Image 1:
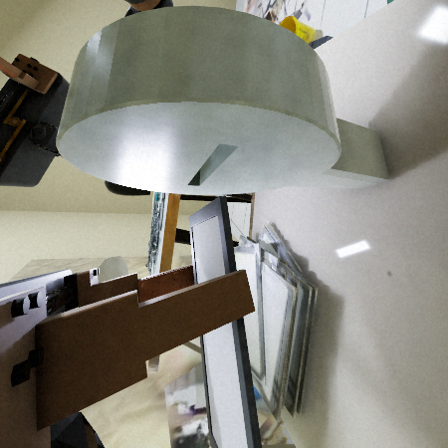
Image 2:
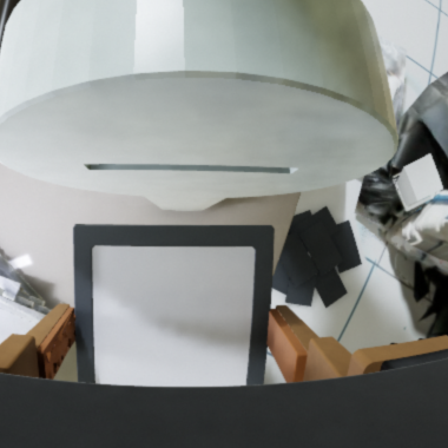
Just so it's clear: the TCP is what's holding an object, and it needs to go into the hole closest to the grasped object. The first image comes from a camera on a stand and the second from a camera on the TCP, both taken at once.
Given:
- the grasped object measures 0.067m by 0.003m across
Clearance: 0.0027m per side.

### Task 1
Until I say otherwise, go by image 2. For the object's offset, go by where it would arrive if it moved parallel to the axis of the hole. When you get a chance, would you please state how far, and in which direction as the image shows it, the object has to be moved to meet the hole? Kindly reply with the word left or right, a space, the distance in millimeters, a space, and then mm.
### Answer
right 6 mm
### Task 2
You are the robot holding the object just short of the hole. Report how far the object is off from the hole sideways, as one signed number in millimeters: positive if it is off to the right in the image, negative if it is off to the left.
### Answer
-6 mm
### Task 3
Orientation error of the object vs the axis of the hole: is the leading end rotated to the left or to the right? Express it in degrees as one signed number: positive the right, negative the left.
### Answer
-1
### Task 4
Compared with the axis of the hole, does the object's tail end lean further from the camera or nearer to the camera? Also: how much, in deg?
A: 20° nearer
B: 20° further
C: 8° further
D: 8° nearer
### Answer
C
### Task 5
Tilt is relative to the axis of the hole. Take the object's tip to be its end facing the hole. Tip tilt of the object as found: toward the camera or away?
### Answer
As found, the tip is tilted 8° toward the camera.
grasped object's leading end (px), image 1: (203, 208)
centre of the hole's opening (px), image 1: (206, 170)
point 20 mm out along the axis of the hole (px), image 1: (206, 208)
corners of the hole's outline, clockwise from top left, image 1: (219, 143), (238, 146), (199, 186), (187, 185)
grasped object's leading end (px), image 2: (174, 225)
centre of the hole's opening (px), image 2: (192, 167)
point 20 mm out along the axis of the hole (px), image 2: (191, 227)
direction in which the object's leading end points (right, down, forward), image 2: [0.00, -1.00, -0.02]
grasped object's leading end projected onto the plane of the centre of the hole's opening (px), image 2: (174, 167)
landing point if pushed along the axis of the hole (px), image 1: (204, 173)
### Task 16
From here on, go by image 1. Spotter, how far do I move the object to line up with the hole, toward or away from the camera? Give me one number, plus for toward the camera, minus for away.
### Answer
+6 mm
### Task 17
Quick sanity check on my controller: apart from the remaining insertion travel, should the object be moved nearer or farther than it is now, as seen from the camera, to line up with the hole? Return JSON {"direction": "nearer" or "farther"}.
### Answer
{"direction": "nearer"}
